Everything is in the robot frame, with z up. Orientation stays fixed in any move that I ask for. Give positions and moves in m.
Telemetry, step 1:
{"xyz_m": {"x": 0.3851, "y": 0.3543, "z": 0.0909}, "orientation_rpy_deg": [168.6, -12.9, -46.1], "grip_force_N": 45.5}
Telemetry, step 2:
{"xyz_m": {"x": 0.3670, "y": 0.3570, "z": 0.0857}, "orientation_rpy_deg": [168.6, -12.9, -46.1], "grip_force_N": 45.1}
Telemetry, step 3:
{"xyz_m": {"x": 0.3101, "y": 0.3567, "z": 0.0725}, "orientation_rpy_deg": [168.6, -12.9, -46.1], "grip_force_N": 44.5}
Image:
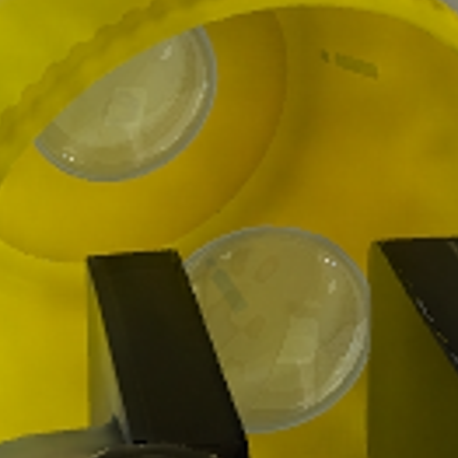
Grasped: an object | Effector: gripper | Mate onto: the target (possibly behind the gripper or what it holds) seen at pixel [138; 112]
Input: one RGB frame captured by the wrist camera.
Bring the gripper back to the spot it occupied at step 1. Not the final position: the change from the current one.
{"x": 0.0750, "y": -0.0024, "z": 0.0184}
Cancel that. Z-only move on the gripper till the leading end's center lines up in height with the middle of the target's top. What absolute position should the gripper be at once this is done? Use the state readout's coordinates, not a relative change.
{"x": 0.3101, "y": 0.3567, "z": 0.0414}
